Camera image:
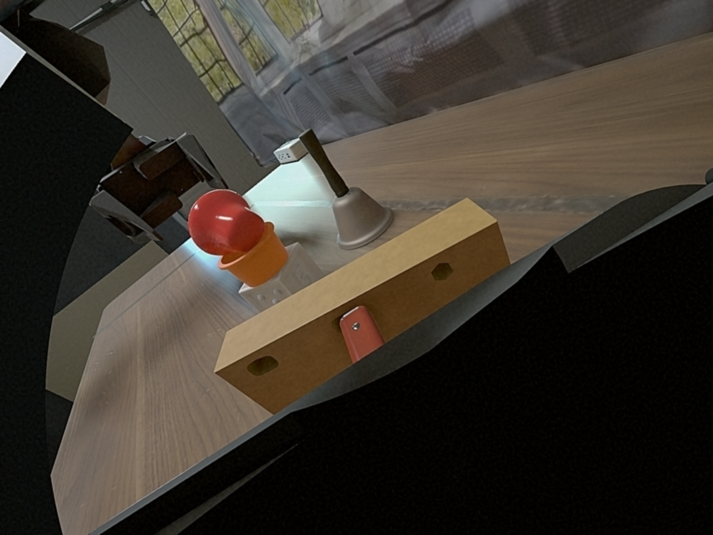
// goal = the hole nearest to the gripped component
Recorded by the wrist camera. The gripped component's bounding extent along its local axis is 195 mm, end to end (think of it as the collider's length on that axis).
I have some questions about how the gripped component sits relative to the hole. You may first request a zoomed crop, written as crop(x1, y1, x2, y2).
crop(300, 240, 410, 350)
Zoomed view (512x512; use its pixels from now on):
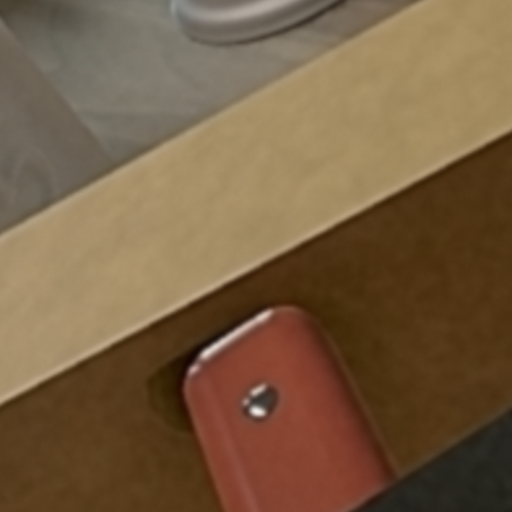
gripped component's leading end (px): (250, 347)
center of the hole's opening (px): (220, 378)
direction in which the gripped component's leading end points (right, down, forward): [-0.28, -0.50, 0.82]
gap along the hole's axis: 3.7 mm
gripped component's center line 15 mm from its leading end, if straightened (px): (268, 443)
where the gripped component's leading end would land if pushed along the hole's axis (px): (246, 326)

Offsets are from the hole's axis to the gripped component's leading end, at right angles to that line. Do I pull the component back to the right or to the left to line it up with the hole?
left

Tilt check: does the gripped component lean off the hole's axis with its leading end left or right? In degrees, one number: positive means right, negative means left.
-8

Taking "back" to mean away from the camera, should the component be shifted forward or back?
back

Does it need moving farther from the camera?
Yes.
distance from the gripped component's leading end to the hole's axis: 8.2 mm
